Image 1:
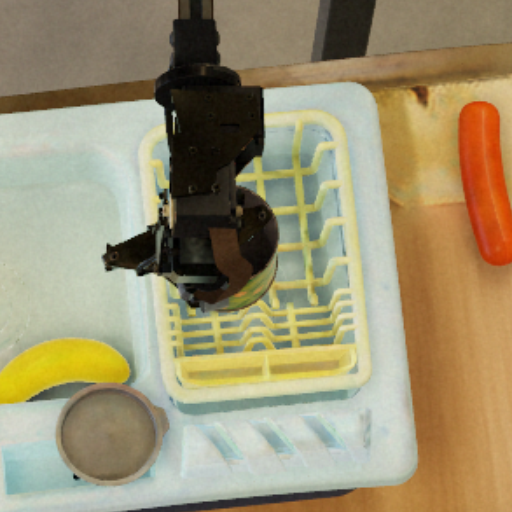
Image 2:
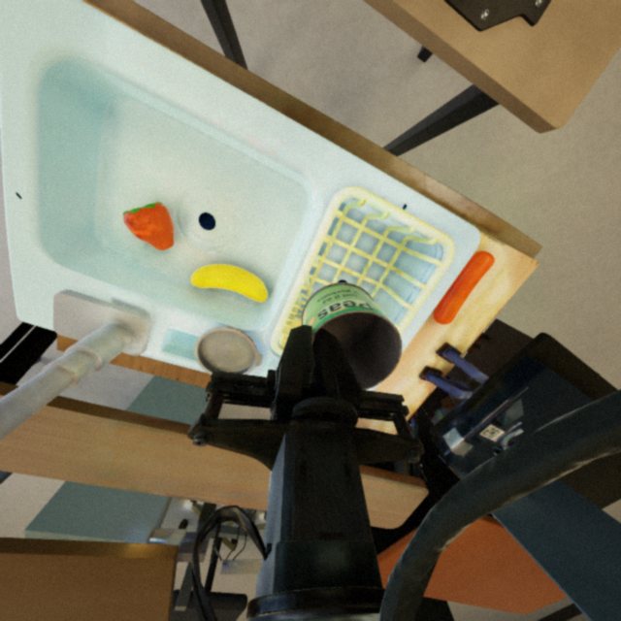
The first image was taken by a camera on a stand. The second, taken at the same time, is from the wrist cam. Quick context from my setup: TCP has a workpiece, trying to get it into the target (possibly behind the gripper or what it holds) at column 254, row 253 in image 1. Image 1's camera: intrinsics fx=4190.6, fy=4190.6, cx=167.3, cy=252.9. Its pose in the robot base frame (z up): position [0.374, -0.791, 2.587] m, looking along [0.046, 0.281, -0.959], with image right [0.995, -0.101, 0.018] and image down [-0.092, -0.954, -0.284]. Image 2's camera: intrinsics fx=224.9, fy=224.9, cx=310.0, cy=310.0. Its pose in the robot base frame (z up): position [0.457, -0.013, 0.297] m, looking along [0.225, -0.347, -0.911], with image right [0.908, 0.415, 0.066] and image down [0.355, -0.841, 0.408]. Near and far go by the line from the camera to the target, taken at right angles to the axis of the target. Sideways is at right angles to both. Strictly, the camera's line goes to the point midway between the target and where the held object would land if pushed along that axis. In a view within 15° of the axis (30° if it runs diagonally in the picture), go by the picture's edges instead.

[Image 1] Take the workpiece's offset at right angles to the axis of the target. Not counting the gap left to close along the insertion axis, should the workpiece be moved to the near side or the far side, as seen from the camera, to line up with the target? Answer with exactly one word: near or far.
far

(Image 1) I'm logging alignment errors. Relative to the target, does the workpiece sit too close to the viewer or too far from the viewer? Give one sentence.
It sits too close to the viewer.

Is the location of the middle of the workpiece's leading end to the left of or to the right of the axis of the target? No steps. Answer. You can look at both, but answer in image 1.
left

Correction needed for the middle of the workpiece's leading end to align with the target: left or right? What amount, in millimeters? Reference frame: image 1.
18.3 mm right
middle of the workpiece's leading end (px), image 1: (223, 260)
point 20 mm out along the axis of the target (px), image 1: (255, 243)
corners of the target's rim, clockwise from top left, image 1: (147, 134), (332, 117), (363, 373), (175, 391)
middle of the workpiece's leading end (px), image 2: (339, 318)
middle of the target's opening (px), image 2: (357, 301)
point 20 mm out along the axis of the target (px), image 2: (363, 309)
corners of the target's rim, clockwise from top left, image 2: (346, 189), (454, 248), (365, 378), (273, 348)
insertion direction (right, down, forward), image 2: [-0.07, -0.41, 0.91]
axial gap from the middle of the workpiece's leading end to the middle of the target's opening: 32.8 mm
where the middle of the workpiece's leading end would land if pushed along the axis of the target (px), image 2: (333, 304)
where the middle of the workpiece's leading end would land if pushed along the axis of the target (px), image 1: (222, 275)

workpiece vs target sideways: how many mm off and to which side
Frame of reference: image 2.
22.9 mm, left

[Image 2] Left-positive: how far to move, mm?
-22.9 mm
